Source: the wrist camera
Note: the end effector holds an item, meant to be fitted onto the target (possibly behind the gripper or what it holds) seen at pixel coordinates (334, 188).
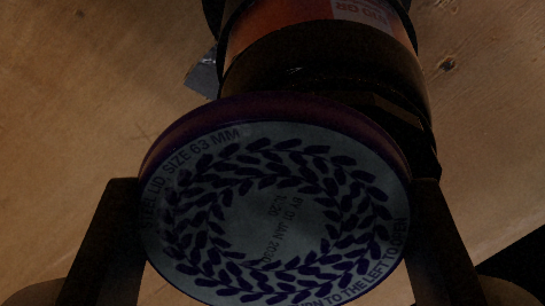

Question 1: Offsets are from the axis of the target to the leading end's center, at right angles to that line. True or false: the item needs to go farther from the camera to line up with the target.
True

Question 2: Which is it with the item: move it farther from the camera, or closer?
Move it farther from the camera, 11 mm.

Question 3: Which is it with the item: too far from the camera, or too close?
Too close to the camera, 11 mm.

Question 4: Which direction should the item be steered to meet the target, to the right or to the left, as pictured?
It should be steered to the right.
